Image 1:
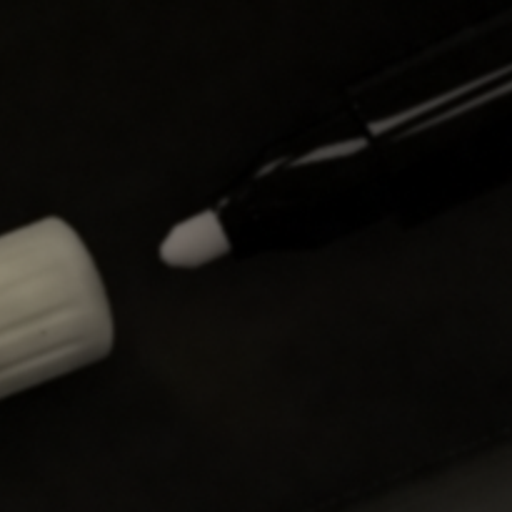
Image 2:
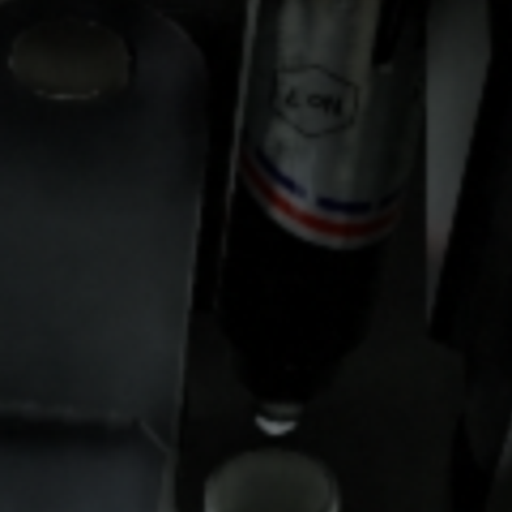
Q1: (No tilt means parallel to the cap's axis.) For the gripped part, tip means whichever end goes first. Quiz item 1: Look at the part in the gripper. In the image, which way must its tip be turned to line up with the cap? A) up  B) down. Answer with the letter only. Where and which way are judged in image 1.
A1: A
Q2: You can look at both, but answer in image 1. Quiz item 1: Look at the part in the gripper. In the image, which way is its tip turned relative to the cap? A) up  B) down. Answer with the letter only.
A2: B
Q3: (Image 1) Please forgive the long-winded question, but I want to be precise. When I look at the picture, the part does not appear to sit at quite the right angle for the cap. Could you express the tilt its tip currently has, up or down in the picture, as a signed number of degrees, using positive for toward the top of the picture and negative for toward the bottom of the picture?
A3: -4°
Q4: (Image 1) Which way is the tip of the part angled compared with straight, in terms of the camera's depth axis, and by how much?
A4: Away from the camera, 15°
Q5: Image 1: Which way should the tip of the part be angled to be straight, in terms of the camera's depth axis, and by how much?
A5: Toward the camera, 15°
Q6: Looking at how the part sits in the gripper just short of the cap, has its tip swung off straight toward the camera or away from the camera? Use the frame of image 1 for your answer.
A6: Its tip has swung 15° away from the camera.
